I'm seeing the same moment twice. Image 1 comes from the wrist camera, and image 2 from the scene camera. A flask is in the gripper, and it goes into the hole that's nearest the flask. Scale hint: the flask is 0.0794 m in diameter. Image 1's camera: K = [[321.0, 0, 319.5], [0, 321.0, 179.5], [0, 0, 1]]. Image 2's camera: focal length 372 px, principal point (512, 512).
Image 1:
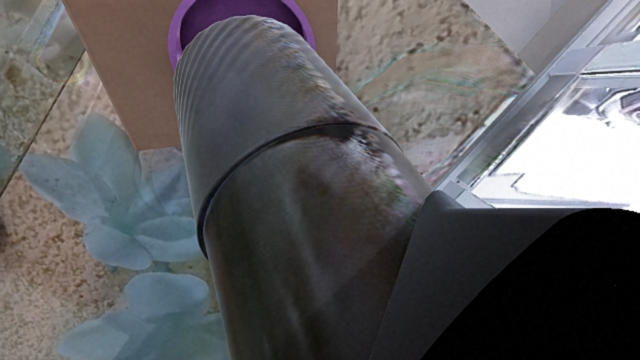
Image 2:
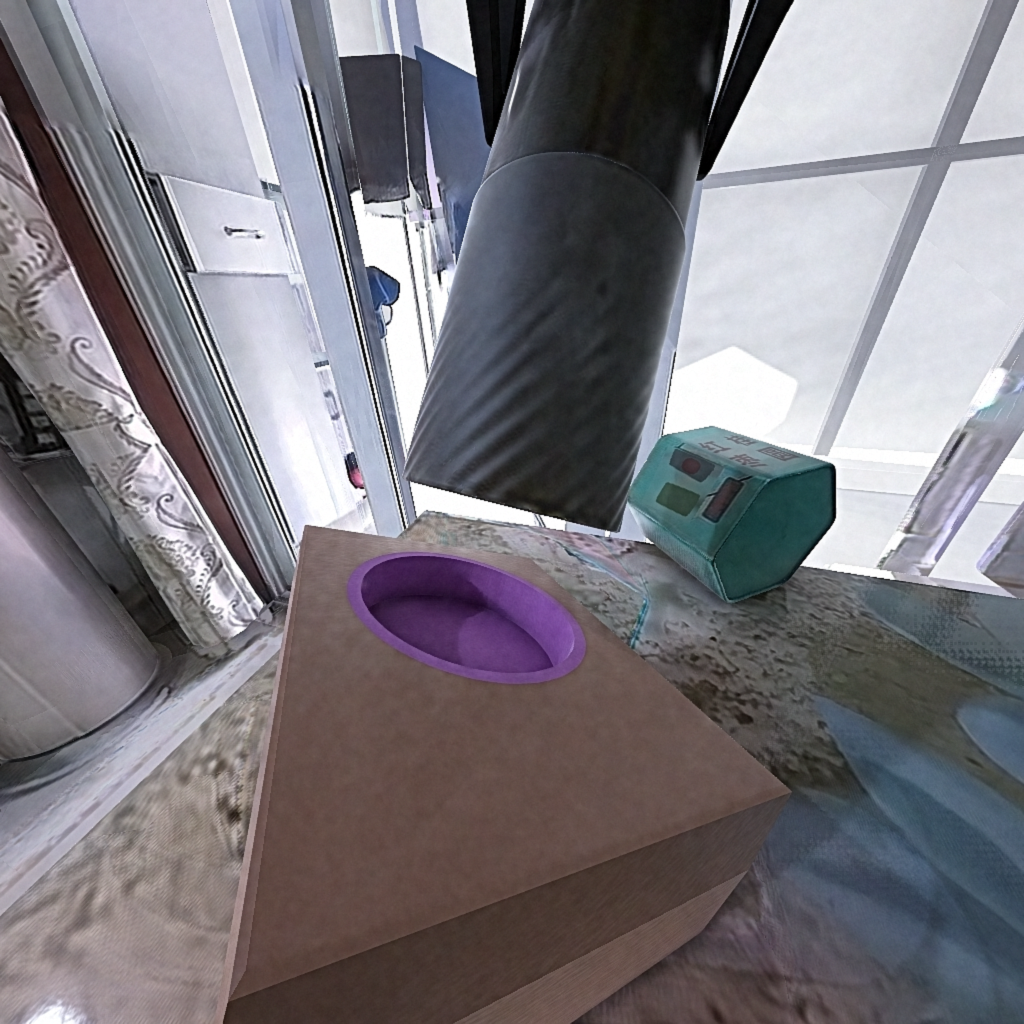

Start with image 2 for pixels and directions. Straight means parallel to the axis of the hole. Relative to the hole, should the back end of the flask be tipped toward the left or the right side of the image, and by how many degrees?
Toward the right side, 4 degrees
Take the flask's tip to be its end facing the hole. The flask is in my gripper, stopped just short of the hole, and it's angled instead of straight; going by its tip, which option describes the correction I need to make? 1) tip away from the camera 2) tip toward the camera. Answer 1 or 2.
1
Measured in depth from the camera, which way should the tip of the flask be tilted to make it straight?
Away from the camera
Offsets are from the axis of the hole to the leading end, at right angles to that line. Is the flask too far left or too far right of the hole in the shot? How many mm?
Right, 2.5 mm
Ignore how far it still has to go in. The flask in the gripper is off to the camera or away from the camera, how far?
Away from the camera, 3.1 mm.
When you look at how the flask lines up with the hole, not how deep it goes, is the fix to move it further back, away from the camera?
No
